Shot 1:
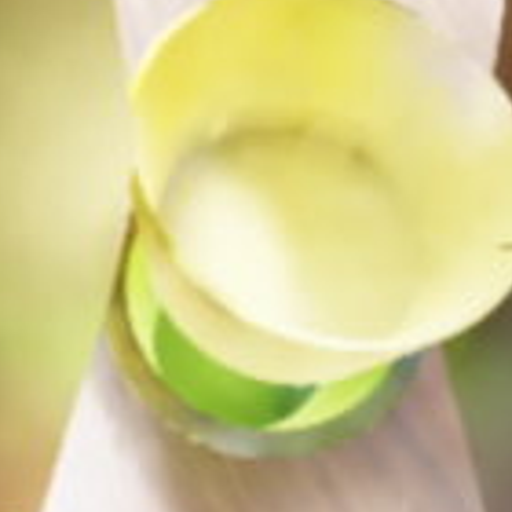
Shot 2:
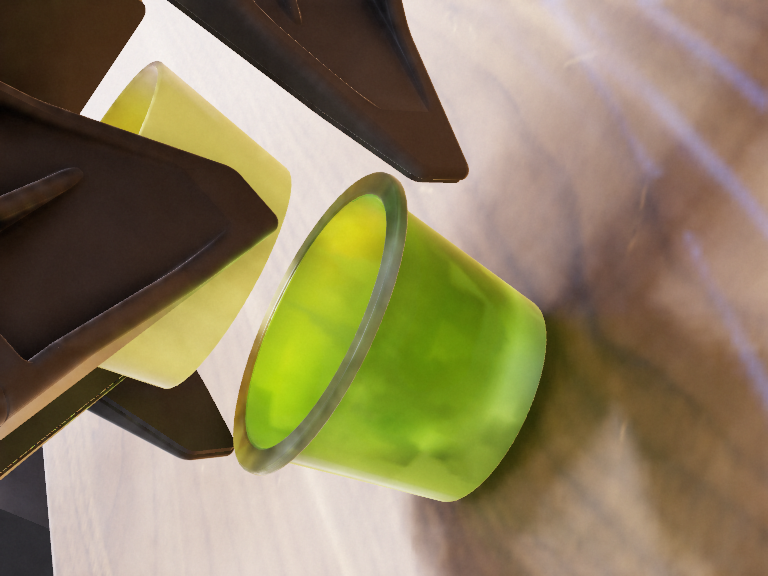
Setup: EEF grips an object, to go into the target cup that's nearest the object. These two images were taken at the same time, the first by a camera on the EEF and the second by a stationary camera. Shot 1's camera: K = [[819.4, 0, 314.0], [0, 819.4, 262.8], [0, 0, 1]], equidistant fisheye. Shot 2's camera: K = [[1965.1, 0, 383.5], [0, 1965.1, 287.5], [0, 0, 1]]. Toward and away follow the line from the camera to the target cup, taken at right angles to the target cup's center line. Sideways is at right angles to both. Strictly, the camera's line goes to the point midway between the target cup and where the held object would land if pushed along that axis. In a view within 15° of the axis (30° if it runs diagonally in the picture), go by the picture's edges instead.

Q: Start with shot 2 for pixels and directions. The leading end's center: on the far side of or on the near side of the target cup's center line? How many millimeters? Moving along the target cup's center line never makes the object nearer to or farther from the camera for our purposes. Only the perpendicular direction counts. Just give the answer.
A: 0 mm

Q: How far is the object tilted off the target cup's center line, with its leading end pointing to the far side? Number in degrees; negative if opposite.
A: -1
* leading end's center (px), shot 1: (289, 245)
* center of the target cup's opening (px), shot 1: (270, 287)
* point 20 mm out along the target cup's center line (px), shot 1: (295, 239)
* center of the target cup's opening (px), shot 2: (312, 319)
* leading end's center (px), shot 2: (224, 277)
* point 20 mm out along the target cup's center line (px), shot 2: (209, 271)
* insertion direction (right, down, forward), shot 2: [0.85, 0.41, 0.32]
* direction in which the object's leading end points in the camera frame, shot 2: [0.83, 0.47, 0.30]
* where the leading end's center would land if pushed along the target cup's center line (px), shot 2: (311, 318)
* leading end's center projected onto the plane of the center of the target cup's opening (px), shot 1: (269, 284)

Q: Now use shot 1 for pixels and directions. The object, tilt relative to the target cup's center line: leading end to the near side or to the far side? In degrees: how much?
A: 4° to the near side

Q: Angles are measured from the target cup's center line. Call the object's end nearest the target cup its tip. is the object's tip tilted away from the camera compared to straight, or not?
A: no
